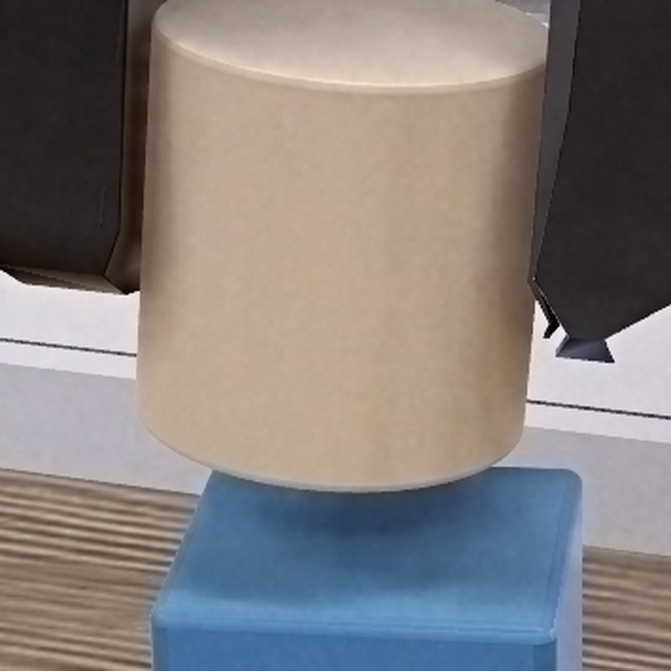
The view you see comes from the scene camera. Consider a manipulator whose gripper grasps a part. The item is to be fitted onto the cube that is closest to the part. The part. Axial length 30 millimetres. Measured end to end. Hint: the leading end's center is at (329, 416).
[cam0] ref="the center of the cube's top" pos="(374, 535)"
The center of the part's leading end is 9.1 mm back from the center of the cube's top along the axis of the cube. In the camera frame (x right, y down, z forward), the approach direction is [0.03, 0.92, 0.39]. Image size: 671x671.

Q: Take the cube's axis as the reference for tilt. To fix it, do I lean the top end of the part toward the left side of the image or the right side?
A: Left side
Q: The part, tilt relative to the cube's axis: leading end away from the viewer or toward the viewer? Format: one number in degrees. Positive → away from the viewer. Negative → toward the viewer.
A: -1
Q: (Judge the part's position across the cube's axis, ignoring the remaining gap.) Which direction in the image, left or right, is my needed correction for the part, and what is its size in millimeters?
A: Right, 3.1 mm
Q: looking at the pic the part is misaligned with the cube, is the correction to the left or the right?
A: to the right
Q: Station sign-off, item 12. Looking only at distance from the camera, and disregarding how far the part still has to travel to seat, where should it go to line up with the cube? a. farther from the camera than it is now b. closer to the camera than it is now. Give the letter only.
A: b
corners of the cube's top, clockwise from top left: (214, 451), (586, 464), (556, 631), (141, 614)
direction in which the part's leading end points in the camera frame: [-0.06, 0.93, 0.37]
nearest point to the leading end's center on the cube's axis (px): (371, 423)
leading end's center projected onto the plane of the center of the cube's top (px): (332, 528)
